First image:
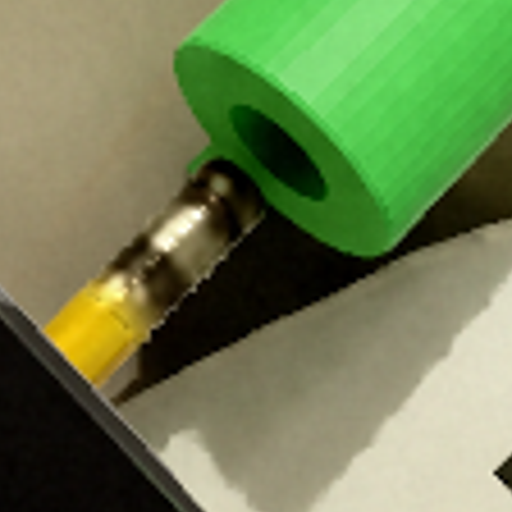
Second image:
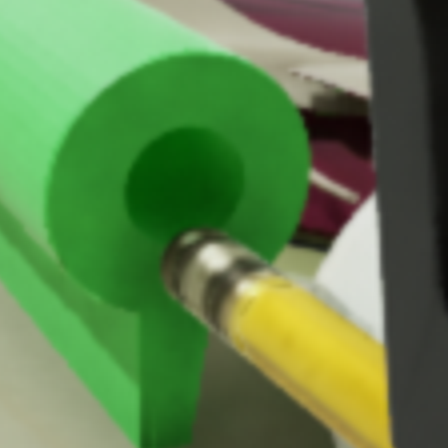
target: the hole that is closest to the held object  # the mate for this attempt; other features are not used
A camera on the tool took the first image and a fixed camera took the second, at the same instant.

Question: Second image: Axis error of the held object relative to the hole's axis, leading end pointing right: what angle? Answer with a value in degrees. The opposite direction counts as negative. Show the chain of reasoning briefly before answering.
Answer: Leading end at [194, 261]
30 mm back along its center line: [333, 367]
If it were straight, that would be at [328, 378]
The difference has a component of 5.2 px right
At about 11.22 px/mm, that's 5.2 / 11.22 = 0.5 mm
Its rear end leans asin(0.5 / 30) = 1° that way, so its leading end points left
Answer: -1
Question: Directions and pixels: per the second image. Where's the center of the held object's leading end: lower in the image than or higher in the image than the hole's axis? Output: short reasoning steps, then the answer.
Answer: Leading end at [194, 261], hole at [186, 186]
Gap along the axis ≈ 2.7 mm
Pushed straight in, it lands at [184, 252]
Its miss has a component of 64.6 px toward the bottom of the picture
Scale that way ≈ 9.27 px/mm
Offset = 64.6 / 9.27 = 7.0 mm
Answer: lower
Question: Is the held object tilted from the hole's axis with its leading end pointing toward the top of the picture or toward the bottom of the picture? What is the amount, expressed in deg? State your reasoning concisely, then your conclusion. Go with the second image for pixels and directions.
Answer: Leading end at [194, 261]
30 mm back along its center line: [333, 367]
If it were straight, that would be at [328, 378]
The difference has a component of 9.2 px toward the top of the picture
At about 10.78 px/mm, that's 9.2 / 10.78 = 0.9 mm
Its rear end leans asin(0.9 / 30) = 2° that way, so its leading end points toward the bottom of the picture
Answer: down, 2 degrees
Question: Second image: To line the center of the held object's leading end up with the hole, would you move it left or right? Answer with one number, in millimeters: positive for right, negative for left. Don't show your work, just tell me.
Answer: 0.7
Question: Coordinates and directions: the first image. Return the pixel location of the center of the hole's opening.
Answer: [277, 152]
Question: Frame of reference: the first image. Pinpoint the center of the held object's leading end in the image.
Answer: [240, 183]
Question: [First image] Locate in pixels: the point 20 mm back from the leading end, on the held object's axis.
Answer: [101, 327]
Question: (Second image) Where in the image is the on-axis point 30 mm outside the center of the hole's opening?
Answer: [318, 288]
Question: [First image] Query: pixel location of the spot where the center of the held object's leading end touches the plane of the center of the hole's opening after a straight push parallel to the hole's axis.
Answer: [258, 164]
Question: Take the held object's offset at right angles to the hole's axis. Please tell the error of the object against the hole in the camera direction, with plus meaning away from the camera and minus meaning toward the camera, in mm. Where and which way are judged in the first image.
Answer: +7.0 mm
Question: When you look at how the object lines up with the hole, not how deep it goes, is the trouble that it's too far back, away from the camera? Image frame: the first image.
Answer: Yes
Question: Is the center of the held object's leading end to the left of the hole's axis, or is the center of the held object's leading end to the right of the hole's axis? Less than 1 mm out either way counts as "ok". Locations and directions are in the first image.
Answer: ok
